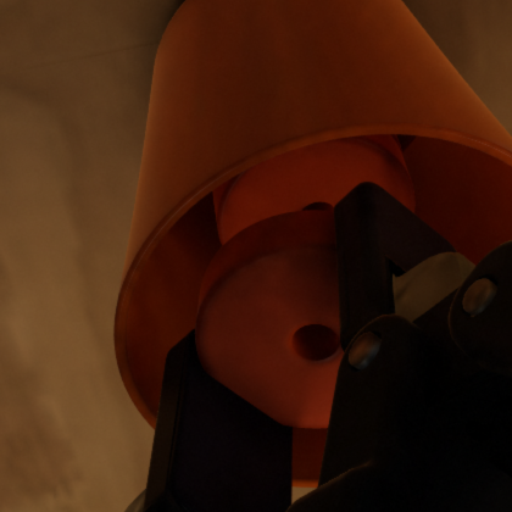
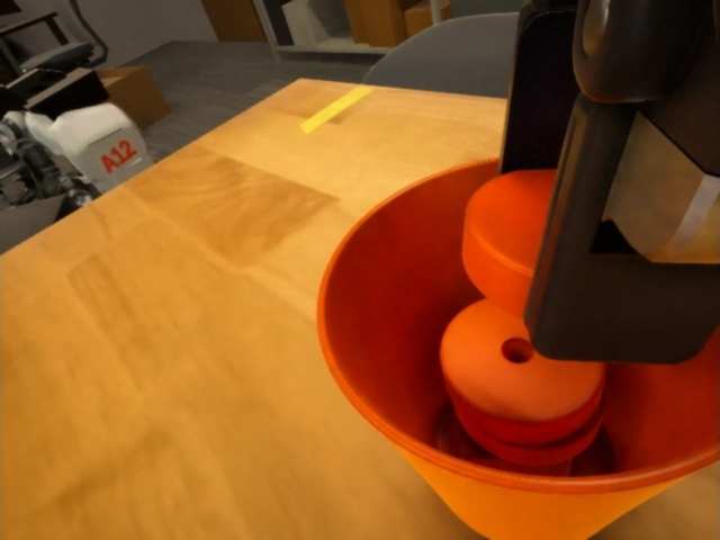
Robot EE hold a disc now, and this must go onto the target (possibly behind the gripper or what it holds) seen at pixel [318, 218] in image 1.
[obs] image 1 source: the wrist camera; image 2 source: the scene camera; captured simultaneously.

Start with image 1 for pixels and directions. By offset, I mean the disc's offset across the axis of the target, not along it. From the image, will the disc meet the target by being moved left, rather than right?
No

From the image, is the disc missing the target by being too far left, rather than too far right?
Yes

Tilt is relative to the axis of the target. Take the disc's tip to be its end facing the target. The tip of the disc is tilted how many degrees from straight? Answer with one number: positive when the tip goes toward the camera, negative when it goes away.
-5°

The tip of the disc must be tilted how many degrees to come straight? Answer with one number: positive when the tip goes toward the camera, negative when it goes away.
+5°

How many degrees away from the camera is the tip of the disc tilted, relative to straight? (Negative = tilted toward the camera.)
5°

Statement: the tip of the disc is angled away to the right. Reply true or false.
true

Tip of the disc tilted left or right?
Right

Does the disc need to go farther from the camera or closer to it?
Farther from the camera, by 7.2 mm.

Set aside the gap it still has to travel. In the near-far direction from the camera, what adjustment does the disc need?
Move it farther from the camera.

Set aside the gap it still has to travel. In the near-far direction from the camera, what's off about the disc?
It's too near the camera.
